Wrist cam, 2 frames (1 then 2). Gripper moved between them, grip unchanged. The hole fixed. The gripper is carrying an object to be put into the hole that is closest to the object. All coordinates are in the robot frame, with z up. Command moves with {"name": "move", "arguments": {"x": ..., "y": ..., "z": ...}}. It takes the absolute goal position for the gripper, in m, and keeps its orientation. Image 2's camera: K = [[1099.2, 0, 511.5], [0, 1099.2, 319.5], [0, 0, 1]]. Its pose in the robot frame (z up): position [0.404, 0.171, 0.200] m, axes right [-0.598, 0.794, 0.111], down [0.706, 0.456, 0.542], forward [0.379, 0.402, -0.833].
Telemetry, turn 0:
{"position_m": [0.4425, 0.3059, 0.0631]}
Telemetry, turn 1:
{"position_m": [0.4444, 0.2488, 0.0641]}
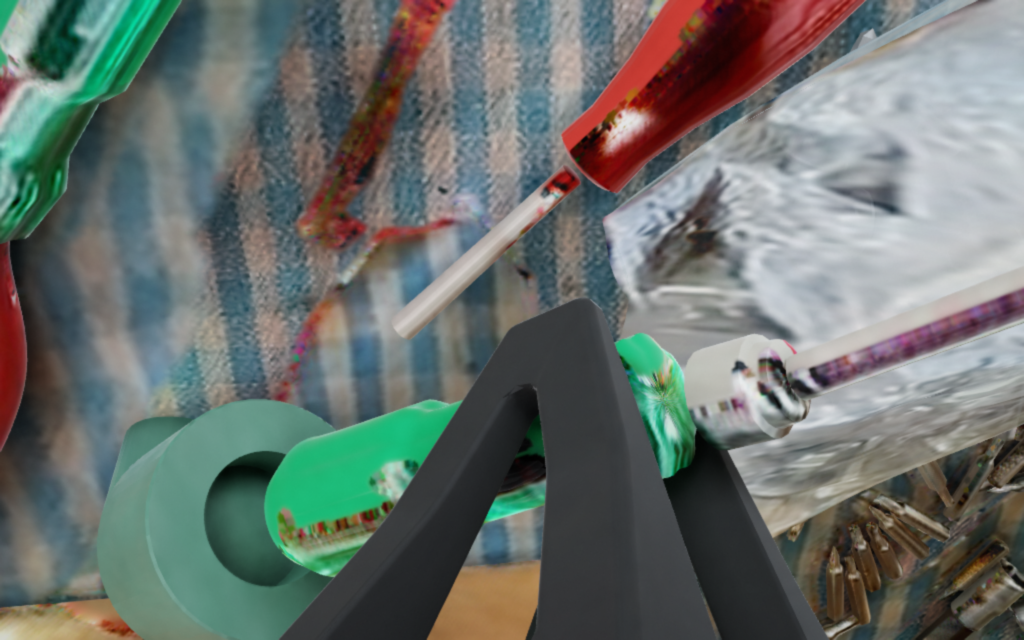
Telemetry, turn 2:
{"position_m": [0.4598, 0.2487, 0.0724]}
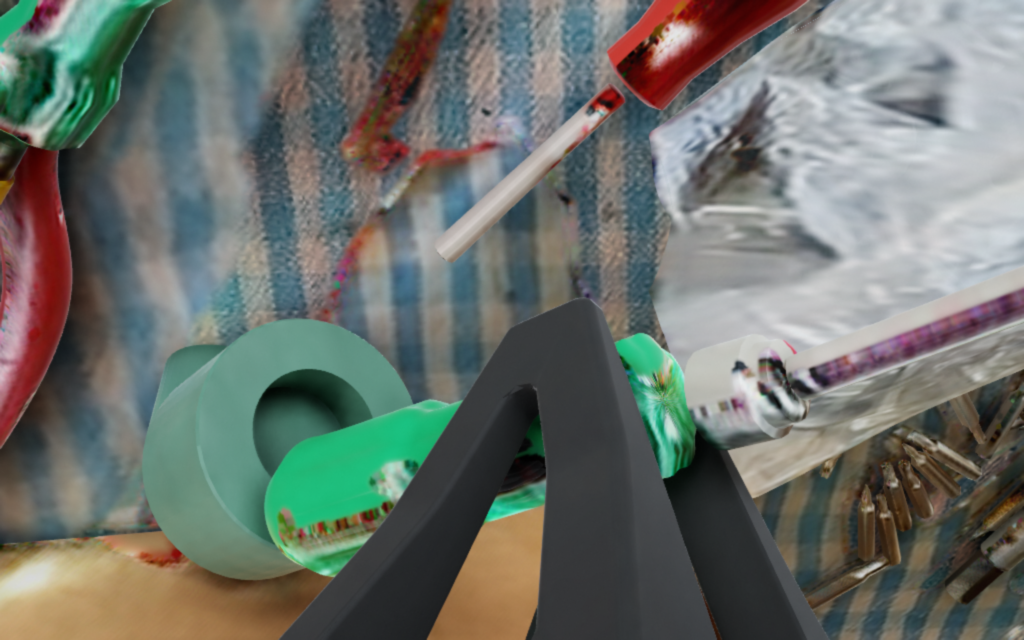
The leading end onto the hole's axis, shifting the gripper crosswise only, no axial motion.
{"name": "move", "arguments": {"x": 0.4512, "y": 0.2470, "z": 0.0586}}
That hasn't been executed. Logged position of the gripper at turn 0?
[0.4425, 0.3059, 0.0631]
